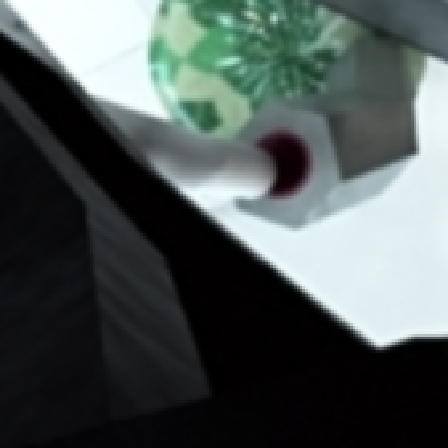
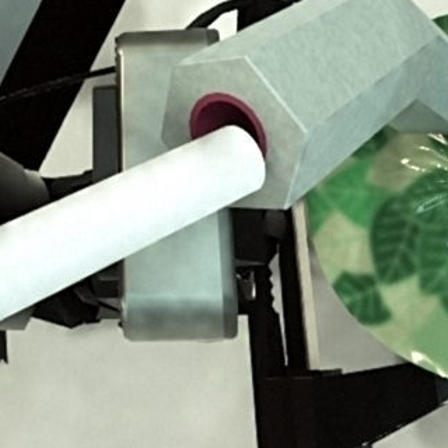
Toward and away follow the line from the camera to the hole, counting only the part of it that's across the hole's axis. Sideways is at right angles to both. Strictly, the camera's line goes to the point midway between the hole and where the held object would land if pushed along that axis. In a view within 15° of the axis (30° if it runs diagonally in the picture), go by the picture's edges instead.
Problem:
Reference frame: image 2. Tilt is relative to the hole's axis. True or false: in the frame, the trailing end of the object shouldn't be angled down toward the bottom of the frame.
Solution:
False
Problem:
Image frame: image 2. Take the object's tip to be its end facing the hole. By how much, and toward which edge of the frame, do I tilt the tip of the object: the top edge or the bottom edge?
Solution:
8° toward the top edge
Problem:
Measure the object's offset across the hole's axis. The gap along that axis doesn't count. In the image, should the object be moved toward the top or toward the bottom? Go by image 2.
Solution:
Top
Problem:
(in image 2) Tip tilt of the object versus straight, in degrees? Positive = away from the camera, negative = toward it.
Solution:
-13°
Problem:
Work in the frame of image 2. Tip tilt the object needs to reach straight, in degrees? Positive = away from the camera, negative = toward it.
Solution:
+13°
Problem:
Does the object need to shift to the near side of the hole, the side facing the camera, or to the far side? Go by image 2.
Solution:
far
